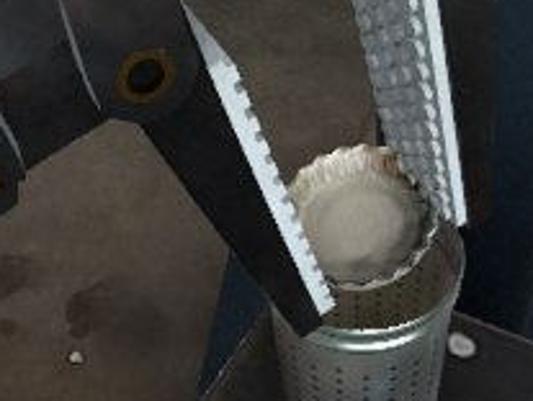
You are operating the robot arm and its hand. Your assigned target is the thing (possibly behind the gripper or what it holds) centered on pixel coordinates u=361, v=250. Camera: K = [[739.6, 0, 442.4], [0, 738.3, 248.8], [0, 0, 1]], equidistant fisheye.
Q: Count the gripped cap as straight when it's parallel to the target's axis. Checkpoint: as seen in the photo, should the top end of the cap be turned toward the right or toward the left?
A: right

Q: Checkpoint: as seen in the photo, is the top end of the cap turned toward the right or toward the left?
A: left

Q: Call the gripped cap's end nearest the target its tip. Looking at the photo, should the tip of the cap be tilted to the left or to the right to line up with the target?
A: To the left.

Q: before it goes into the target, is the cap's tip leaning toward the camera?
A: no

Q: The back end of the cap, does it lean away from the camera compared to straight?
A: No

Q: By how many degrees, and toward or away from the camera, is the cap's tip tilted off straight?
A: 11 degrees, away from the camera.
